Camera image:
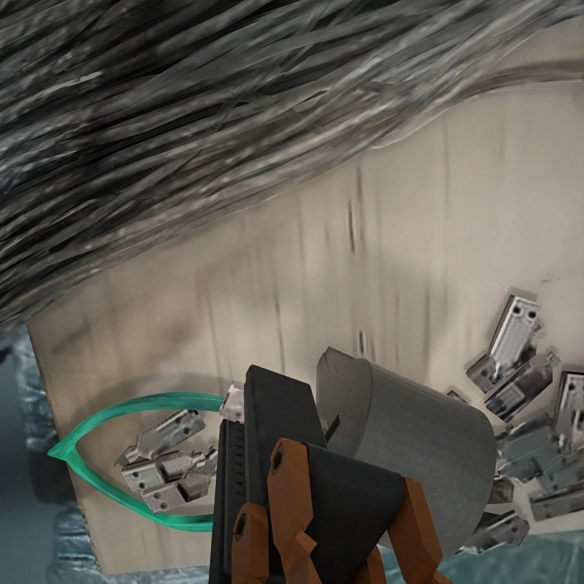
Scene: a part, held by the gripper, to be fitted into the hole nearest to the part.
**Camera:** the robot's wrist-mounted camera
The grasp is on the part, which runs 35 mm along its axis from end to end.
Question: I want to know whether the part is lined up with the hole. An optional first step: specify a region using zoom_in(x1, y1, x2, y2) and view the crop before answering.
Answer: zoom_in(210, 320, 380, 490)
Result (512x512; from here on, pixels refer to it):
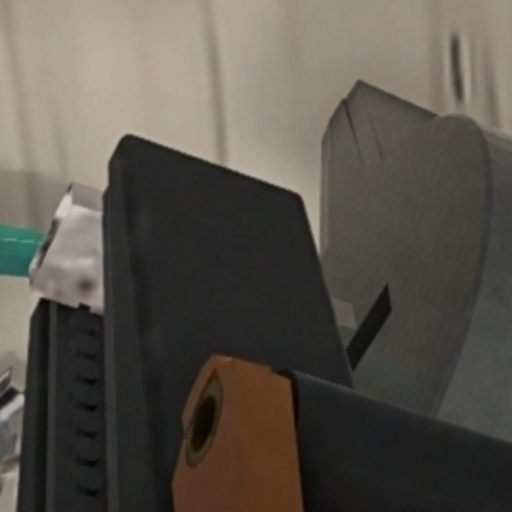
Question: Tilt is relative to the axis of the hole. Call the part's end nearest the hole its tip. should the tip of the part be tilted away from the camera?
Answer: no
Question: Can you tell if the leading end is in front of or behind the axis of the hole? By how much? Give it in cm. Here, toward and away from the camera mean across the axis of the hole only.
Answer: in front, 0.02 cm
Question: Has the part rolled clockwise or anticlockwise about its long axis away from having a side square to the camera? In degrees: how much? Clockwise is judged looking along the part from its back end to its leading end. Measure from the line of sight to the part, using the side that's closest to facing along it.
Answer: clockwise, 32.6 degrees
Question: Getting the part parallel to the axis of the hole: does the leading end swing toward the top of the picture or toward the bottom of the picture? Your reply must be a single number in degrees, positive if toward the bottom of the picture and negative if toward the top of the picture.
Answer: 4.6
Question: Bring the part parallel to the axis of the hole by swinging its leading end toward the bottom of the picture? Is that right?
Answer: yes
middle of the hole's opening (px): (361, 341)
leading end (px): (345, 329)
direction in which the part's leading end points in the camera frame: [0.91, 0.34, 0.25]
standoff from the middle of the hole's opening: 0.23 cm
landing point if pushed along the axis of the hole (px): (363, 337)
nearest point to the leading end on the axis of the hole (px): (343, 333)
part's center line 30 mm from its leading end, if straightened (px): (99, 227)
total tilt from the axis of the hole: 5.6 degrees
